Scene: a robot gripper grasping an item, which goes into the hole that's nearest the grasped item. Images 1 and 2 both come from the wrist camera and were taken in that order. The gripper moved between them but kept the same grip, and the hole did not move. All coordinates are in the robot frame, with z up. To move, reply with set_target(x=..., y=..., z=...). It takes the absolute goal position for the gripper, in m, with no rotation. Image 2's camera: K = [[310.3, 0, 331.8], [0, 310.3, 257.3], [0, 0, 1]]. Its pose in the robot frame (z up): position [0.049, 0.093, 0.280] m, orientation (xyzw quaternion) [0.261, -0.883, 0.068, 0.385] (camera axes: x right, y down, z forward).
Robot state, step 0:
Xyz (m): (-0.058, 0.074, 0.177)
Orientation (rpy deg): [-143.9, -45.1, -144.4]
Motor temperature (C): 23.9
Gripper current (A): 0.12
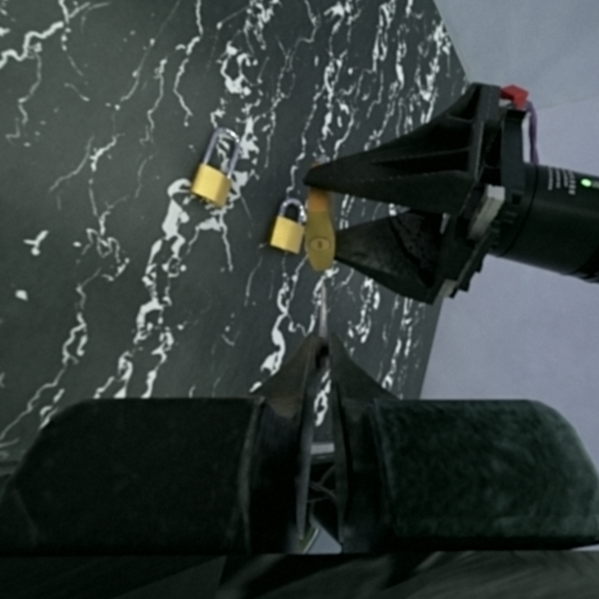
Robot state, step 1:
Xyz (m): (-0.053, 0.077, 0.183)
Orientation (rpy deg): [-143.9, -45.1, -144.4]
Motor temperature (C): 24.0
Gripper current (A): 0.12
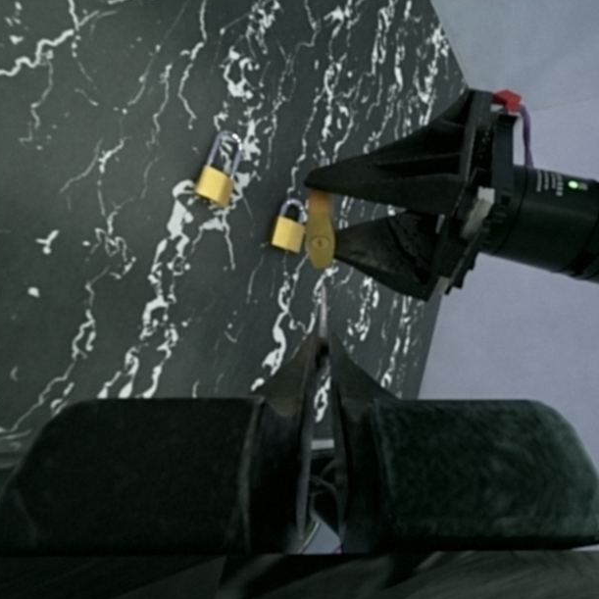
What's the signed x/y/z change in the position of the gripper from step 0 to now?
(0.005, 0.003, 0.006)
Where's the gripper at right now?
(-0.053, 0.077, 0.183)
